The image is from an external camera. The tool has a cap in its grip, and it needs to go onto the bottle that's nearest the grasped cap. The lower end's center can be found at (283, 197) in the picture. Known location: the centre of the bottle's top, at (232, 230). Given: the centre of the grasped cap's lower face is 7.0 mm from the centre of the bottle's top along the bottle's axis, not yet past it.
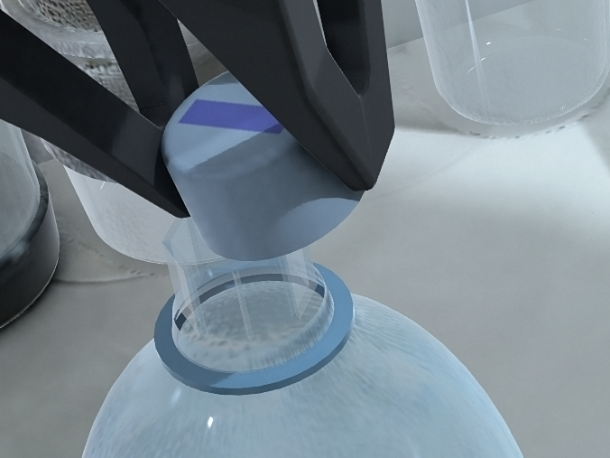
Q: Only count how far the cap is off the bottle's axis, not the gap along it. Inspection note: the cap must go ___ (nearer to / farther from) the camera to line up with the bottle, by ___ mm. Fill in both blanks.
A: Farther from, 3.8 mm
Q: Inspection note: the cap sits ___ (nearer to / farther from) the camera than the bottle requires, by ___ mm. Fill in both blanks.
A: Nearer to, 3.8 mm
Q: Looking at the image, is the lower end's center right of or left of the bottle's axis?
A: right
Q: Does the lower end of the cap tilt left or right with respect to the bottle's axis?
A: right
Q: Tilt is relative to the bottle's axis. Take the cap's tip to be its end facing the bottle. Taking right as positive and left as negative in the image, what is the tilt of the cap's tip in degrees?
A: 12.1°
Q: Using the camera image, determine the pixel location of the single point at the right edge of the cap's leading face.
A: (368, 162)
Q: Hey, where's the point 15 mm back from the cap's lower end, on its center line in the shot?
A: (247, 125)
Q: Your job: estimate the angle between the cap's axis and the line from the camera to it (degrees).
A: 55.0°
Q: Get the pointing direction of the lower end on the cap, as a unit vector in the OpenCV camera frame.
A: [0.38, 0.72, 0.57]
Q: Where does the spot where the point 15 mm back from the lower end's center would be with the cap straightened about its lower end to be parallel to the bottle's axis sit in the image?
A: (267, 120)
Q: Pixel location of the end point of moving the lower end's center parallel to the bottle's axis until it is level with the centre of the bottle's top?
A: (290, 232)
